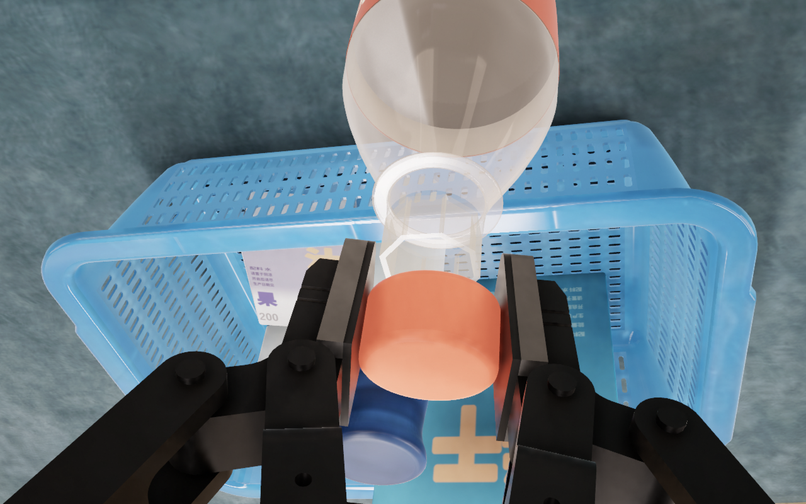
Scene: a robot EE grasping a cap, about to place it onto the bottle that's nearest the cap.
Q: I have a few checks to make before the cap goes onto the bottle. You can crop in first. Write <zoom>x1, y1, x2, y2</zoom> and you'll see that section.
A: <zoom>350, 160, 600, 410</zoom>
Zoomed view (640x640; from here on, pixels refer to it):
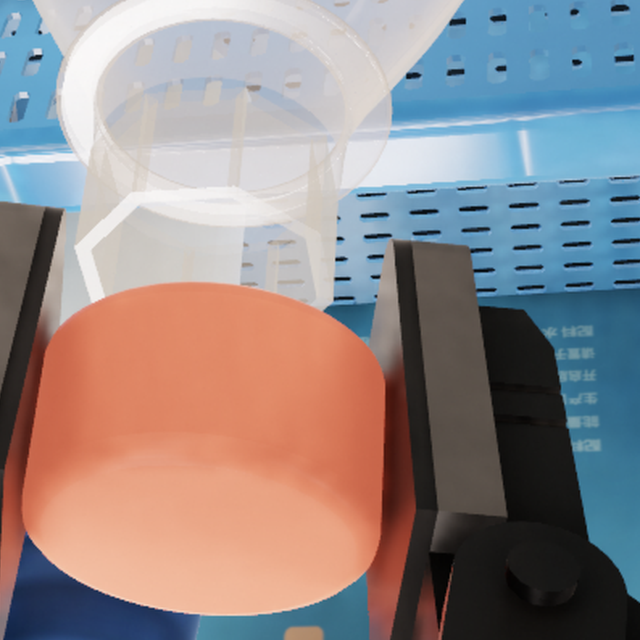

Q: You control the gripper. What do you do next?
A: Swing the cap's rear end 7° to the near side, pivoting on its leading end. Shift the cap 1.7 mm left and 3.2 mm to the far side. Then slide it straight on.
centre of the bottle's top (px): [204, 275]
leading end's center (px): [214, 369]
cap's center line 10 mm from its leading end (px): [204, 471]
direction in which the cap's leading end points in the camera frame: [0.10, -0.81, 0.58]
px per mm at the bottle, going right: 11.0
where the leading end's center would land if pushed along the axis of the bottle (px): [225, 254]
